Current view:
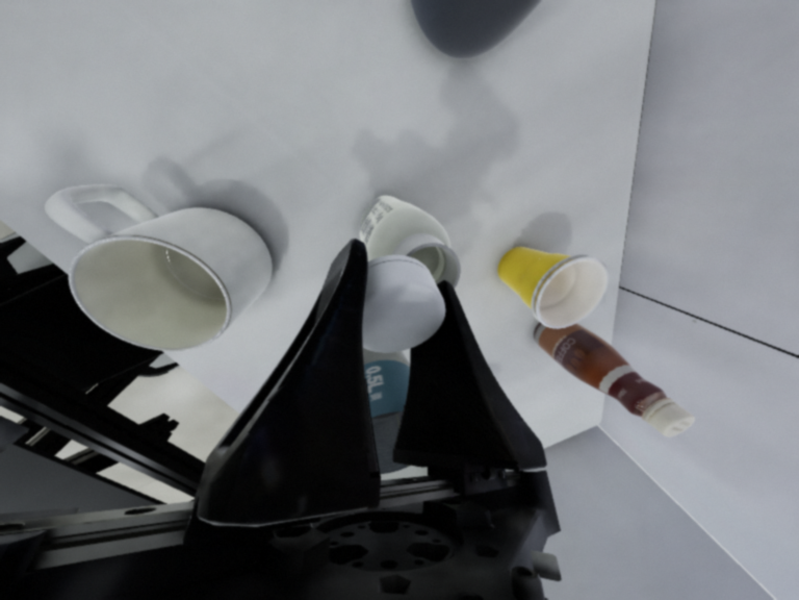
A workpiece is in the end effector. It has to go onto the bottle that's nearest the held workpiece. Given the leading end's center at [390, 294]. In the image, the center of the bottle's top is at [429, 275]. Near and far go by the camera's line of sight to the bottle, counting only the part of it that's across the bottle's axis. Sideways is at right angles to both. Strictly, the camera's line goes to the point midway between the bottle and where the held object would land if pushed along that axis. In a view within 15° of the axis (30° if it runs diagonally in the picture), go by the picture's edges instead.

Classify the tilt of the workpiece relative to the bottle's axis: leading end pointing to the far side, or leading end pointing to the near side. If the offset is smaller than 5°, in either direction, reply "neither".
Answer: Near side
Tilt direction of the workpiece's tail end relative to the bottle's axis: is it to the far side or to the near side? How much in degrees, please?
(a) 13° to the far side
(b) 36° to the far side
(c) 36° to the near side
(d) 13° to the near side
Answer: a
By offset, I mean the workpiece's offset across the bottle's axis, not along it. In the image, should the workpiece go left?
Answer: No
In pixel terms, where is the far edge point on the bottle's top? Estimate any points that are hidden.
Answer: [442, 300]
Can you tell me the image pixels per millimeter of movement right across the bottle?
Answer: 2.0
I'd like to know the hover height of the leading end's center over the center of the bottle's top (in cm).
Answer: 1.45
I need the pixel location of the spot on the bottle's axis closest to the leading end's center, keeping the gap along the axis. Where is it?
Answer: [439, 287]
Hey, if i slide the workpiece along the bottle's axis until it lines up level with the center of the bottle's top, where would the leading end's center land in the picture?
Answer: [385, 281]
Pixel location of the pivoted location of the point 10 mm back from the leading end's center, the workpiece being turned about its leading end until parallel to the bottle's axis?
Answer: [394, 304]
